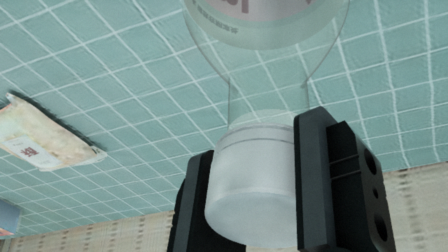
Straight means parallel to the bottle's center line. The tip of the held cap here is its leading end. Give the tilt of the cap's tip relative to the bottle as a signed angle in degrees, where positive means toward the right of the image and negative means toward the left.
+4°
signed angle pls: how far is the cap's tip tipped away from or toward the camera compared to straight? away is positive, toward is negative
+6°
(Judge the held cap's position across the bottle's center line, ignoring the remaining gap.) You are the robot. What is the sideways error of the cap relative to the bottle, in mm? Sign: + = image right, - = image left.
-0.6 mm
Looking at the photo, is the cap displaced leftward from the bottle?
Yes
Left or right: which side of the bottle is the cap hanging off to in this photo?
left
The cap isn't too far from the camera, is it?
No, it isn't.
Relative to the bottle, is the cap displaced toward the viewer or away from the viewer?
Toward the viewer
